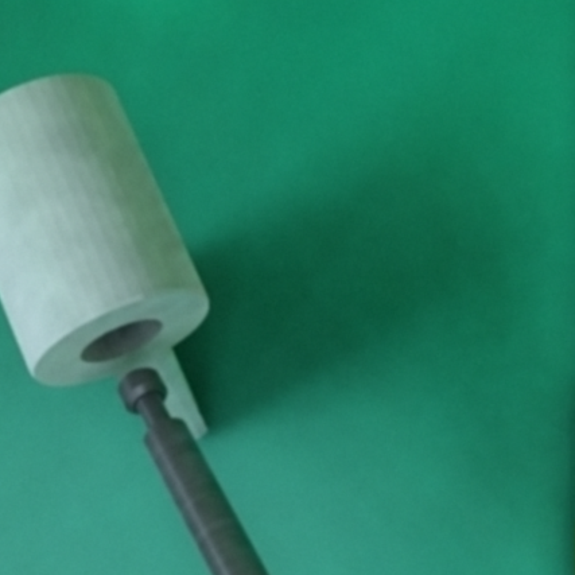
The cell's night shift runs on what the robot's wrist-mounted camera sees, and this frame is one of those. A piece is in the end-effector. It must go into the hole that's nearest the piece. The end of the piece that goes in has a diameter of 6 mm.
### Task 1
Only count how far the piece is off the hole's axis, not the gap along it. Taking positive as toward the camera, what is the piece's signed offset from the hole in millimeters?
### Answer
-7.4 mm
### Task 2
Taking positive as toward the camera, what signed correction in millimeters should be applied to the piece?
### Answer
+7.4 mm
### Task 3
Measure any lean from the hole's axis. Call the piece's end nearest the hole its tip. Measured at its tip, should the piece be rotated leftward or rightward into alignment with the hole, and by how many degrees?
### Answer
Rightward, 4°
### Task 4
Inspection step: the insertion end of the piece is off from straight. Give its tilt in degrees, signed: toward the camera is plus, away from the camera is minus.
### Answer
-24°
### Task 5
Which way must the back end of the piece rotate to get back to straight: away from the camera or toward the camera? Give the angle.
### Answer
Away from the camera, 24°
